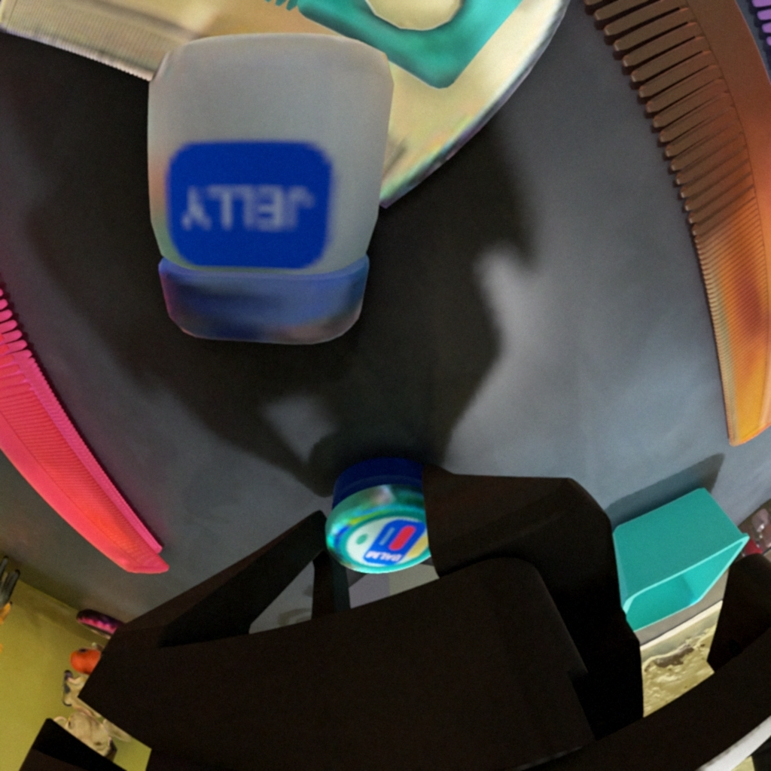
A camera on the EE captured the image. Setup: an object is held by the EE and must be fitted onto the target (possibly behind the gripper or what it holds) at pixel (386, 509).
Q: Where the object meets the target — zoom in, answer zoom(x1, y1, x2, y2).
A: zoom(320, 390, 520, 590)
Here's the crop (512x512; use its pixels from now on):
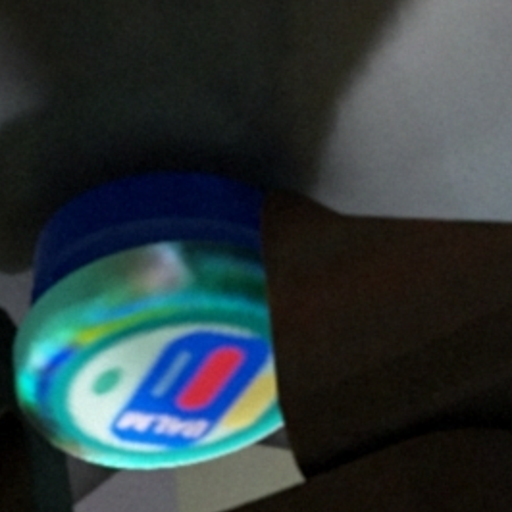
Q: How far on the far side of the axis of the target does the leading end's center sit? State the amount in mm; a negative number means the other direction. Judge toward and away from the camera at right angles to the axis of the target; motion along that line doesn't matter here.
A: -1.6
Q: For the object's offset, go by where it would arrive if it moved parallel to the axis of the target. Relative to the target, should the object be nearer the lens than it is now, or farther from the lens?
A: Farther
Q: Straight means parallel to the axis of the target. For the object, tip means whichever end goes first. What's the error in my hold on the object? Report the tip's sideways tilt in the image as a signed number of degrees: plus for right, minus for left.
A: -7°
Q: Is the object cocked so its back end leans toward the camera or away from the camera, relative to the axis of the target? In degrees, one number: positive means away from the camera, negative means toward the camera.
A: -5
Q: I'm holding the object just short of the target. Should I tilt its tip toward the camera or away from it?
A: Toward the camera.
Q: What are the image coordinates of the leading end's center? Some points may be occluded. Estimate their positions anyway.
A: x=168, y=346
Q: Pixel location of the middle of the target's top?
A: x=171, y=305
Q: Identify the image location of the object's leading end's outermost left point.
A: x=15, y=365
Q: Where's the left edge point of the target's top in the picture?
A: x=29, y=310
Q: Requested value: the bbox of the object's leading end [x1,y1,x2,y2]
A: [14, 241, 319, 430]
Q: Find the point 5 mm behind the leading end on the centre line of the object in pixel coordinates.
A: x=175, y=380
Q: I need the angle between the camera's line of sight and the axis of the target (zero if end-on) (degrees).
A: 56
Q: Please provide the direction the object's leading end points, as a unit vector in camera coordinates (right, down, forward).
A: [-0.15, -0.52, 0.84]
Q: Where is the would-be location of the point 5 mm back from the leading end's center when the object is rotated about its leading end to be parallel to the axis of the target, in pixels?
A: x=170, y=383
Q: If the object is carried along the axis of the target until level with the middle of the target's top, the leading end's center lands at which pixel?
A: x=166, y=298
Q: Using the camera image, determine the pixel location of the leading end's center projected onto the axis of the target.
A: x=173, y=353
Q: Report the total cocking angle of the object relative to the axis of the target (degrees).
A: 9
